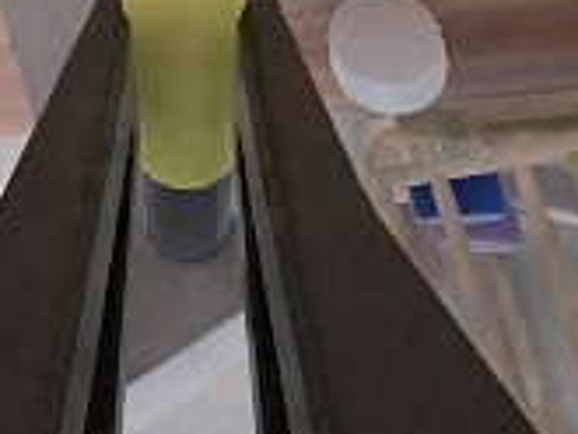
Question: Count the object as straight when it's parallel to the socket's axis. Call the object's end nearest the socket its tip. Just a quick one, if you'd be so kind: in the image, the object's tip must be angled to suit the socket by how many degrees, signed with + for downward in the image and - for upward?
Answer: -10°

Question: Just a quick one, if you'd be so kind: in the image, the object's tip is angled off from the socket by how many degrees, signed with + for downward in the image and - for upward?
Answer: +10°

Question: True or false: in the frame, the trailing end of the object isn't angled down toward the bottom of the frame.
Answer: True

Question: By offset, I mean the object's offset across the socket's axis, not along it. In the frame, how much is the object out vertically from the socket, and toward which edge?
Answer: 6.2 mm, toward the bottom edge
